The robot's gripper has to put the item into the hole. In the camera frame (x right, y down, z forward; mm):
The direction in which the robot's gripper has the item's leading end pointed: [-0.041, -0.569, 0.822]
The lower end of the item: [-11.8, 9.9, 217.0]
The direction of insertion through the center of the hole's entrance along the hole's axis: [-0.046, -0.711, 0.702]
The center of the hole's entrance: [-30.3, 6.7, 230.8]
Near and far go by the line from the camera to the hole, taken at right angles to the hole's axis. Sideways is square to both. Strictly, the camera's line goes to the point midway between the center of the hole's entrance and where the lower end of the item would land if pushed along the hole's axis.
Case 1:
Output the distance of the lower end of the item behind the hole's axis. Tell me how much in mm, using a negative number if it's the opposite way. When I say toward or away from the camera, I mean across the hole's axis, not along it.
-9
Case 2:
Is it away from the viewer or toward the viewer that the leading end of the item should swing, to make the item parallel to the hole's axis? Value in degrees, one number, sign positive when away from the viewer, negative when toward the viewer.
-11
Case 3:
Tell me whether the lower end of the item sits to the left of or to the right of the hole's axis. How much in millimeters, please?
Right, 17 mm
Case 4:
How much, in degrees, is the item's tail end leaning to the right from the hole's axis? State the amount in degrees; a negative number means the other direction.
-1
